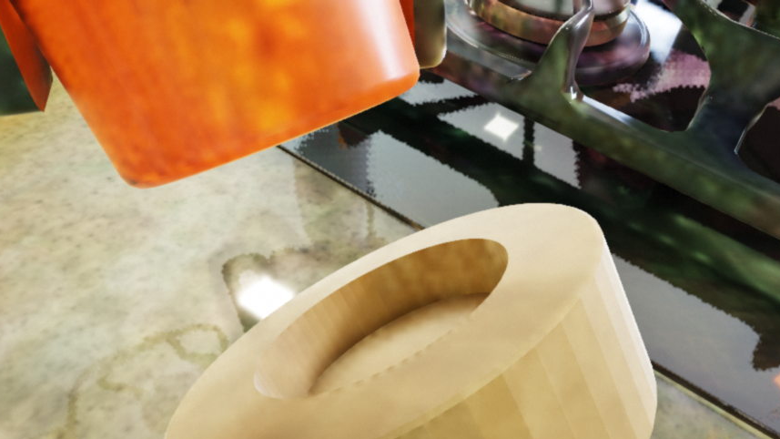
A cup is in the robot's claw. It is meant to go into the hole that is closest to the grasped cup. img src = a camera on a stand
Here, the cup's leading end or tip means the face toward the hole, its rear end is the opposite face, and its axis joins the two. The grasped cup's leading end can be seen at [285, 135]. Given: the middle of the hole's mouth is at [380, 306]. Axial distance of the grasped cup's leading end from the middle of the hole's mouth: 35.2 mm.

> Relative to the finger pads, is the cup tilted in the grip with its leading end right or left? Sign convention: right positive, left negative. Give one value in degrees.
12
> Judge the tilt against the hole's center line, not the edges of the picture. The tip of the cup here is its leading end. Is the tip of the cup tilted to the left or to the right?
The tip is tilted to the left.
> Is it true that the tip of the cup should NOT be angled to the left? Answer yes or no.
yes
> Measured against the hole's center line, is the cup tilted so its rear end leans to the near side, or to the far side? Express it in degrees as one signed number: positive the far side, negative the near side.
-3
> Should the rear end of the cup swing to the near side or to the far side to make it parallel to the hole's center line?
Far side
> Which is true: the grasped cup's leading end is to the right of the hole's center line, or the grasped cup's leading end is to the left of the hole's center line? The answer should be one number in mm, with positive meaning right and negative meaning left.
-0.4
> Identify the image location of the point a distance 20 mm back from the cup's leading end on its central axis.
[229, 12]
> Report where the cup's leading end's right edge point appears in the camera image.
[418, 84]
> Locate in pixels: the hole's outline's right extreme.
[498, 242]
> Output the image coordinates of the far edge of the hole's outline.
[363, 274]
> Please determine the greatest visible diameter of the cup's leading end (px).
308 px
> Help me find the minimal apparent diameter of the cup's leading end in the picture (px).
13 px
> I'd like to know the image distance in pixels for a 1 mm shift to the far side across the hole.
1.7
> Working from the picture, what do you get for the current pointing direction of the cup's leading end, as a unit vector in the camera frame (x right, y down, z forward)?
[0.33, 0.88, 0.35]
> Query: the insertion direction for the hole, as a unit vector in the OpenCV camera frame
[0.41, 0.86, 0.32]
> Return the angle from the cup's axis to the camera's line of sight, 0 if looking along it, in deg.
88°
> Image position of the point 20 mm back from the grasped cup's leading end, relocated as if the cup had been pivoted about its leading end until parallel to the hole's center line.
[221, 17]
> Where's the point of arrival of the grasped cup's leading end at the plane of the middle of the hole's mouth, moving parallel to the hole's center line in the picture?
[379, 307]
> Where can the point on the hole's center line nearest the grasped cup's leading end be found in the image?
[287, 134]
